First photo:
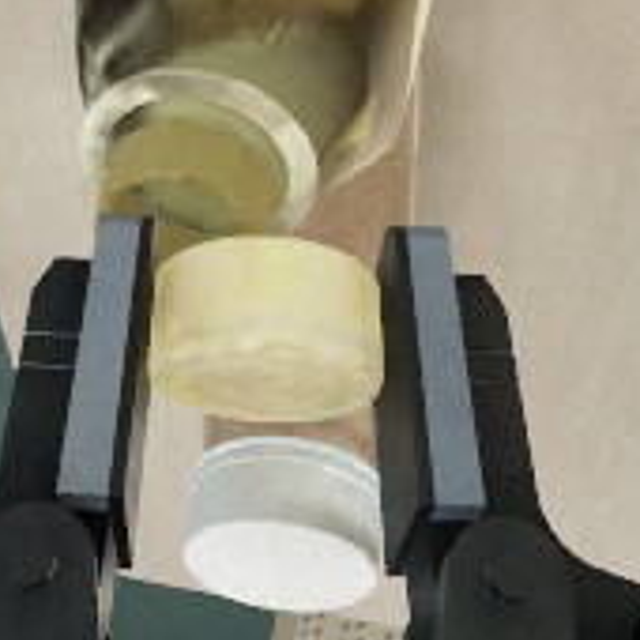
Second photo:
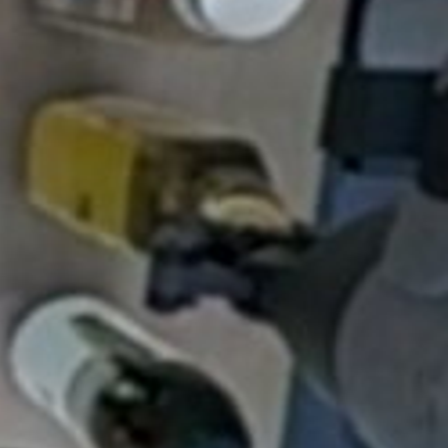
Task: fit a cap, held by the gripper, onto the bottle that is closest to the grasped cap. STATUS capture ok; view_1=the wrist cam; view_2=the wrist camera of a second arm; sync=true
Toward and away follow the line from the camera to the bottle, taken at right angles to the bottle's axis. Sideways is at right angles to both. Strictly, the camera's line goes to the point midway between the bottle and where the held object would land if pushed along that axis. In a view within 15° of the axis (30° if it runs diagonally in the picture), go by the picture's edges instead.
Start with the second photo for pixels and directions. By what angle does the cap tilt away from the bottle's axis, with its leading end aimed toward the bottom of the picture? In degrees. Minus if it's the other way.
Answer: 9
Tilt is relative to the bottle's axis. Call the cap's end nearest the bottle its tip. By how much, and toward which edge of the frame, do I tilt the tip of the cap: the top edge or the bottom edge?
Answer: 9° toward the top edge
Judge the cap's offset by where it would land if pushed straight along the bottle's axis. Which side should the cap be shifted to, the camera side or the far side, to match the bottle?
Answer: The far side, 12.3 mm.
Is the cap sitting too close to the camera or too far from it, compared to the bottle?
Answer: Too close
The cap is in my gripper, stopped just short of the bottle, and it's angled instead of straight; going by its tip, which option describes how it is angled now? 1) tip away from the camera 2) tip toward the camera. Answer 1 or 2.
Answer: 1
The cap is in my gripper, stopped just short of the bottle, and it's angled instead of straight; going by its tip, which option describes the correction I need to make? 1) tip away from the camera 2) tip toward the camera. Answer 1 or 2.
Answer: 2
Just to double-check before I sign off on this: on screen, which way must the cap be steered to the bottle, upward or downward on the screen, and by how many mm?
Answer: Upward, 5.8 mm
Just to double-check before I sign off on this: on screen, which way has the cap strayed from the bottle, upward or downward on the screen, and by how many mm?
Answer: Downward, 5.8 mm
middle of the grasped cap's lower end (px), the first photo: [265, 285]
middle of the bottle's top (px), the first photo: [177, 234]
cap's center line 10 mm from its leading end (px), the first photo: [262, 356]
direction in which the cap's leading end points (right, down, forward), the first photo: [0.04, -0.87, 0.49]
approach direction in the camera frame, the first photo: [0.18, -0.72, 0.67]
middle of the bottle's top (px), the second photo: [261, 225]
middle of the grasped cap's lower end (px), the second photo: [238, 231]
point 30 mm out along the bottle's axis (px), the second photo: [308, 245]
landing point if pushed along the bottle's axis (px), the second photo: [228, 227]
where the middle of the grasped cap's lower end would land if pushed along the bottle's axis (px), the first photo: [274, 248]
